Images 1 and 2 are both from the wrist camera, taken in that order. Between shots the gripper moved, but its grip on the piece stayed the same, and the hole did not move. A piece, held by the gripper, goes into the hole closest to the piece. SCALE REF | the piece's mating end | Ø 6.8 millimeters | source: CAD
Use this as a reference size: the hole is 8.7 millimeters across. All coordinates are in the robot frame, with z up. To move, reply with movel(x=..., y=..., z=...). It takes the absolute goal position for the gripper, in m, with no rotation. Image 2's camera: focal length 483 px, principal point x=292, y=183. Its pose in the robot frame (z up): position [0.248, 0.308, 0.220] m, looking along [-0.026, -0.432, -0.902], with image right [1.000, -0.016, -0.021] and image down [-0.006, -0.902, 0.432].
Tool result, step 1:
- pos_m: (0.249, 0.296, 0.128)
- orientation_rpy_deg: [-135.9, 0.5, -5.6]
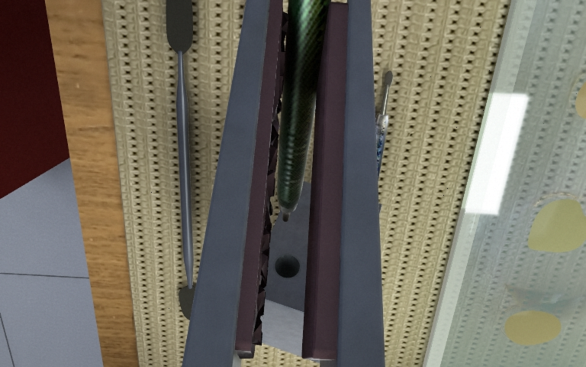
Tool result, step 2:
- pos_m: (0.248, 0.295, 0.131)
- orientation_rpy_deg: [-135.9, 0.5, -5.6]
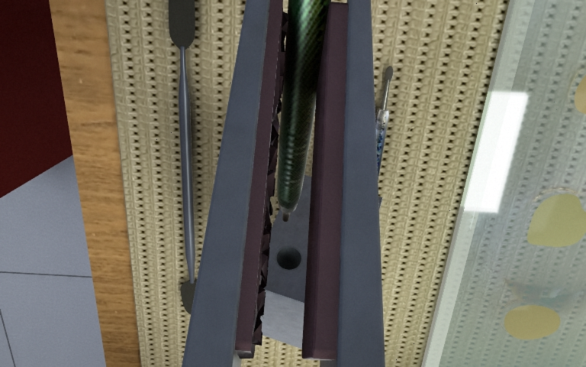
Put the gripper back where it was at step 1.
movel(x=0.249, y=0.296, z=0.128)
